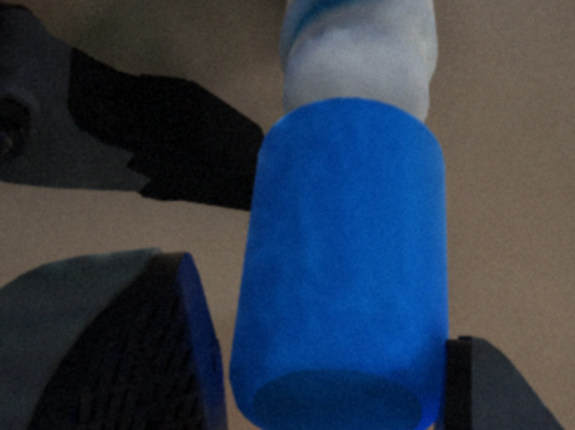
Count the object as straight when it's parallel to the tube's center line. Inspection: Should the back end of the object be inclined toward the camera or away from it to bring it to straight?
The back end should be inclined 14° toward the camera.
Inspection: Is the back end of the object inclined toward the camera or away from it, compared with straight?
The back end is inclined 14° away from the camera.
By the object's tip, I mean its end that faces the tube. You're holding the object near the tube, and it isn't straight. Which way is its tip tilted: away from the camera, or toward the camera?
toward
